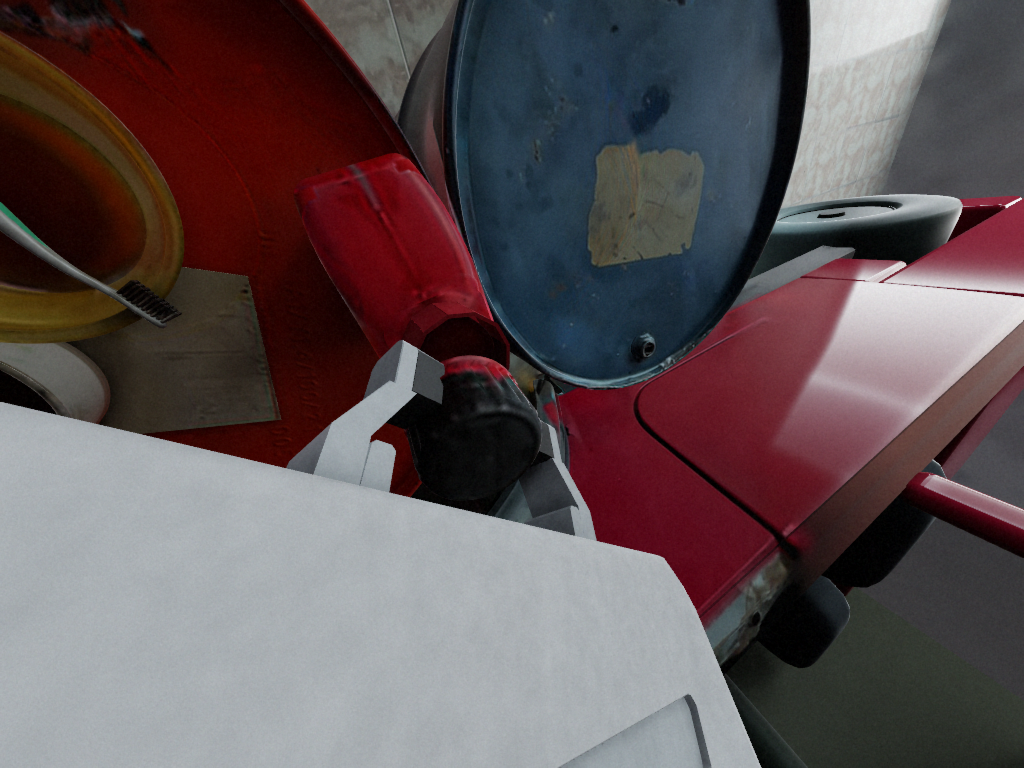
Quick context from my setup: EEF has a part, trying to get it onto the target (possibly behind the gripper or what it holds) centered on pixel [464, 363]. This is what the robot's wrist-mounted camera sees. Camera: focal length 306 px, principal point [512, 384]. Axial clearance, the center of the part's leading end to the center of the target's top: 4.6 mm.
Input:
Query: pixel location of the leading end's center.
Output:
[463, 409]
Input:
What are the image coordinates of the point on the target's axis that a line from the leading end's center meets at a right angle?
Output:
[468, 368]
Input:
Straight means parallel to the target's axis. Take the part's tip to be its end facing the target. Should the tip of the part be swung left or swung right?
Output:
It should be swung left.
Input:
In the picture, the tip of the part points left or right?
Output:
right
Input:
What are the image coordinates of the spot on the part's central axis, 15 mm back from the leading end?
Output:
[475, 433]
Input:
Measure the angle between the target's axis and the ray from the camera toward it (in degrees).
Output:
27.4
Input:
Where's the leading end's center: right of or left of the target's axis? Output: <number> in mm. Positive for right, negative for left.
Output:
-3.2
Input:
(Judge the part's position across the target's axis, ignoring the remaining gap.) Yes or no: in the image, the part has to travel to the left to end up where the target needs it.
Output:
No
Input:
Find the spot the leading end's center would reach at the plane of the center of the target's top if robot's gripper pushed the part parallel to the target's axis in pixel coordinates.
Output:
[459, 404]
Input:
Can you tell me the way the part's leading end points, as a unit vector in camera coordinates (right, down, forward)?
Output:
[-0.39, -0.48, 0.79]
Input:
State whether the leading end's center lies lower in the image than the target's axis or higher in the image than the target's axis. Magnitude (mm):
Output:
16.3 mm lower
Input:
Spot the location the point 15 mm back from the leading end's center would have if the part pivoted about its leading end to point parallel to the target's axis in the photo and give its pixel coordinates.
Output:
[477, 429]
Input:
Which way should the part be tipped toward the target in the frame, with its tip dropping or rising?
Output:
dropping
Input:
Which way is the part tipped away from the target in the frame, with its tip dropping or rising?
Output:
rising
